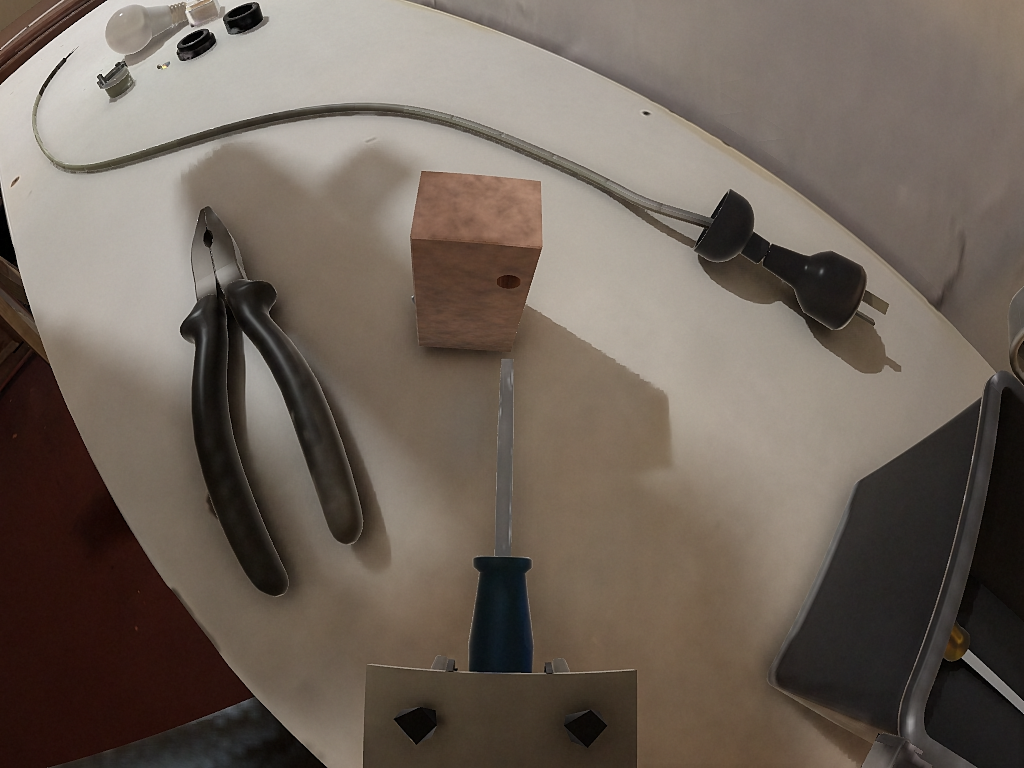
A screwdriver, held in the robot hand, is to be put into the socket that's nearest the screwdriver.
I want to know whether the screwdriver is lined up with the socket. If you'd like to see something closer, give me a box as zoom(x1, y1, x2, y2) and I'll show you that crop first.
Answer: zoom(380, 230, 620, 470)
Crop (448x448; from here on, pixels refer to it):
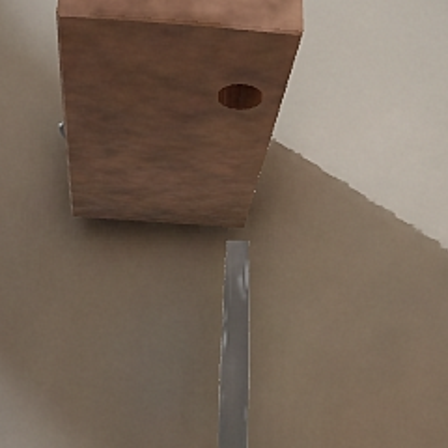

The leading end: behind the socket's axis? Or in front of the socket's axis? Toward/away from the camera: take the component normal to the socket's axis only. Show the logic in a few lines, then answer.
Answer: Leading end at (237, 241), socket at (240, 97)
Gap along the axis ≈ 27.5 mm
Pushed straight in, it lands at (240, 114)
Its miss has a component of 17.0 px away from the viewer
Scale that way ≈ 2.83 px/mm
Offset = 17.0 / 2.83 = 6.0 mm
Answer: behind

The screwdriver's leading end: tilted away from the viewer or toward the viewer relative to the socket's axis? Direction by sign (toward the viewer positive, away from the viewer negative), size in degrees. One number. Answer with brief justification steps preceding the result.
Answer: Leading end at (237, 241)
30 mm back along its center line: (233, 401)
If it were straight, that would be at (234, 400)
The difference has a component of 1.0 px away from the viewer
At about 1.51 px/mm, that's 1.0 / 1.51 = 0.7 mm
Its back end leans asin(0.7 / 30) = 1° that way, so its leading end points toward the viewer
Answer: 1
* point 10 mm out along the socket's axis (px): (239, 141)
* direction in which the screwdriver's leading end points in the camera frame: [0.02, -0.93, 0.36]
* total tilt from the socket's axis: 1 degree
